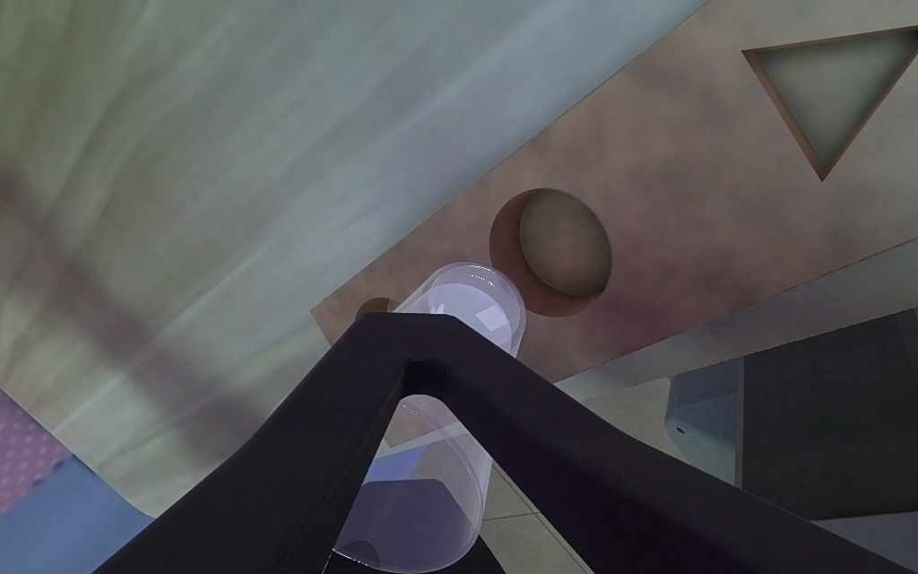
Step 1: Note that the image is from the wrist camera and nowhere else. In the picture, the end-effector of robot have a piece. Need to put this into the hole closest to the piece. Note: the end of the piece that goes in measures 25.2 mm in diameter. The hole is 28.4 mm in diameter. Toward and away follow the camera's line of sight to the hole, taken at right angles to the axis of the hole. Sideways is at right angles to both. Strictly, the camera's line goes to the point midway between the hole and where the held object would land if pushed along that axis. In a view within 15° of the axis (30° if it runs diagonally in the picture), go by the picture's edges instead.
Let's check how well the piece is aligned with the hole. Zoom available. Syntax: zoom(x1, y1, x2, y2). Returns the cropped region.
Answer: zoom(170, 44, 700, 574)
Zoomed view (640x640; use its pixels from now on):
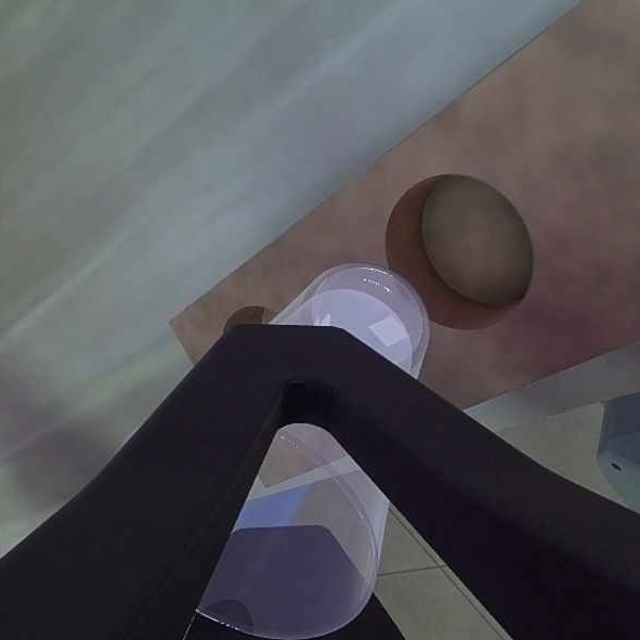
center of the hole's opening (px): (454, 254)
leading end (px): (366, 319)
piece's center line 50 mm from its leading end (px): (253, 507)
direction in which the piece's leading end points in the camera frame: [0.29, -0.41, 0.86]
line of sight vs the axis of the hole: 30 deg
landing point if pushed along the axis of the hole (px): (390, 304)
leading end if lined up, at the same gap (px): (432, 268)

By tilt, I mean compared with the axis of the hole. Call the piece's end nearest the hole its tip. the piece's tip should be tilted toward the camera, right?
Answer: yes

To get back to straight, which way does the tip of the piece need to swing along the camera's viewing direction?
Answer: Toward the camera

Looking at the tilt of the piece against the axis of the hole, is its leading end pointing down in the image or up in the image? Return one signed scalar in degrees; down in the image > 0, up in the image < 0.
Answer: -13

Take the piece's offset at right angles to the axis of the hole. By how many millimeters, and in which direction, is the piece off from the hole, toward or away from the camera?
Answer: 17.6 mm away from the camera
